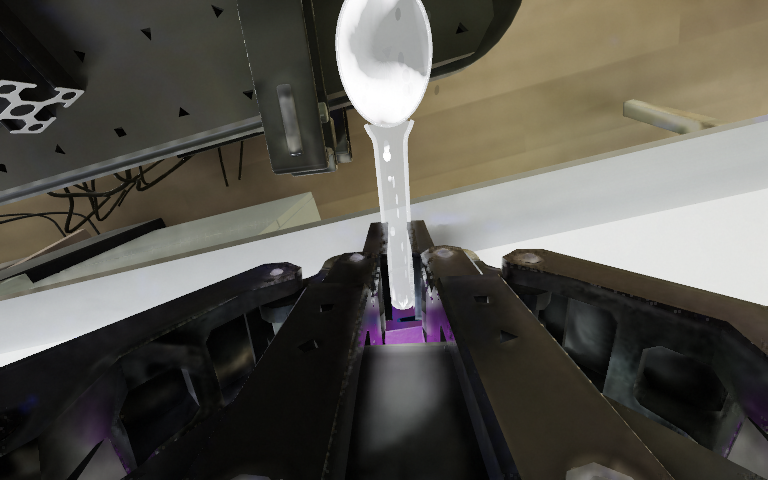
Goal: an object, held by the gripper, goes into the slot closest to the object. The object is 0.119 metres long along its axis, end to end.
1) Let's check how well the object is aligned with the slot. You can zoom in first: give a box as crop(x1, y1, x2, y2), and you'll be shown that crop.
crop(320, 220, 450, 350)
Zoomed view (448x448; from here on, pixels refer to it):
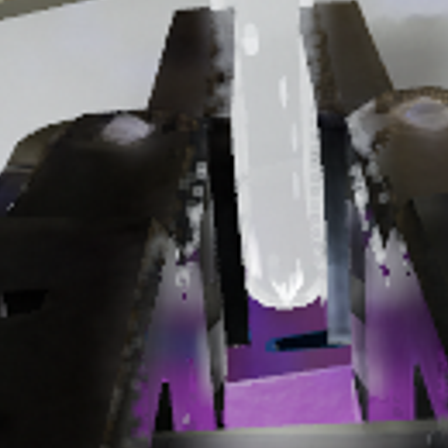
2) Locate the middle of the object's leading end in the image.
[287, 304]
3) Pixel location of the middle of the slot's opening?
[319, 340]
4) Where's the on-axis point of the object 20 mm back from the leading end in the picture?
[279, 192]
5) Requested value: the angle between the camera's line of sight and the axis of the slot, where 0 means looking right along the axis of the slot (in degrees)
55
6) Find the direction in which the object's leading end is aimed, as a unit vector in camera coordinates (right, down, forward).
[0.09, 0.82, 0.56]
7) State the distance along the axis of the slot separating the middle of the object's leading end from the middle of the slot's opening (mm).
5.3
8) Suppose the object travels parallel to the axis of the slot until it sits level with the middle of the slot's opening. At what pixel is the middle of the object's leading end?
[294, 336]
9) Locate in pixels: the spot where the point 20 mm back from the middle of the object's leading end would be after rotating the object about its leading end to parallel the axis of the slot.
[261, 172]
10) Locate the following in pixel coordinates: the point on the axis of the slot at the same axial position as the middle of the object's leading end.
[312, 307]
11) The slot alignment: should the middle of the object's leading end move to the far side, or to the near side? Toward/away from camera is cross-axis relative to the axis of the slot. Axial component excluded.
near side
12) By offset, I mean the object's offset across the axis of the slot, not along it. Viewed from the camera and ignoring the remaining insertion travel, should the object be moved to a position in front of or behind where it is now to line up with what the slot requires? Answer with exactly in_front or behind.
in_front
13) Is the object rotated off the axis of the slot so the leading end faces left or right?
left
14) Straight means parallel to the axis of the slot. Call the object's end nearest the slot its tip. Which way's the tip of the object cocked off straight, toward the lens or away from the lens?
Away
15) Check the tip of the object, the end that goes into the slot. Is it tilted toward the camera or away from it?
Away from it
